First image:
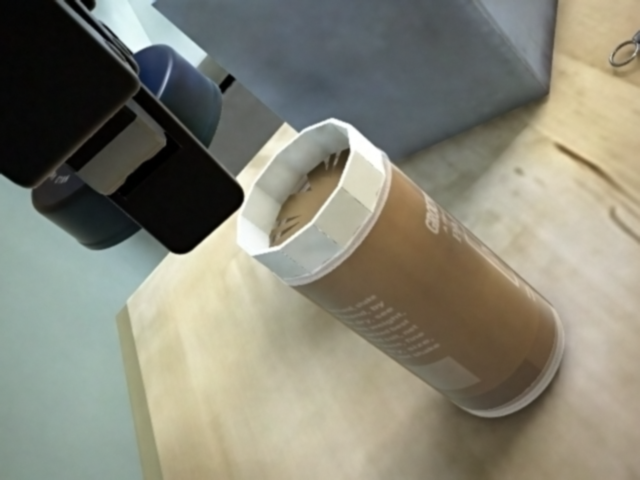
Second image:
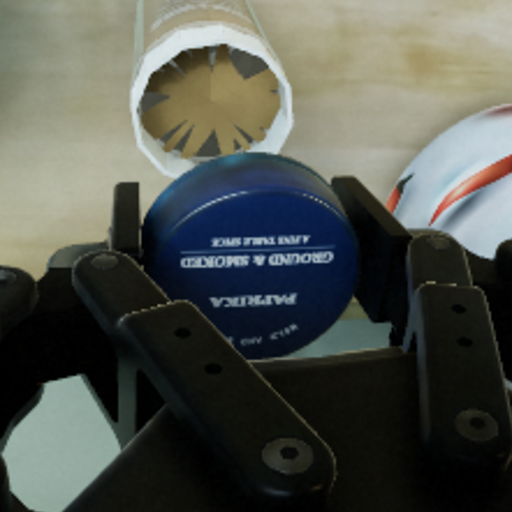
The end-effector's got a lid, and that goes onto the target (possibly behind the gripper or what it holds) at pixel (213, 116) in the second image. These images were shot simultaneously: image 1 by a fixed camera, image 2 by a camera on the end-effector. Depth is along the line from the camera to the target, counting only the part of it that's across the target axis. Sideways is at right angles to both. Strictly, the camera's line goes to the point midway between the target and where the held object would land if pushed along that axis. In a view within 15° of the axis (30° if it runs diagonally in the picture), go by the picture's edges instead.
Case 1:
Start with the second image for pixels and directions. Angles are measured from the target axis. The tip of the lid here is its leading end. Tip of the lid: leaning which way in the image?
Left
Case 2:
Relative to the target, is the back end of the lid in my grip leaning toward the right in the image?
Yes
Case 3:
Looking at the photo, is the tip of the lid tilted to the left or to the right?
To the left.
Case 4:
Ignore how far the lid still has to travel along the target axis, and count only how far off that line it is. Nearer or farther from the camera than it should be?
farther
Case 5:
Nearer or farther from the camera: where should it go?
nearer
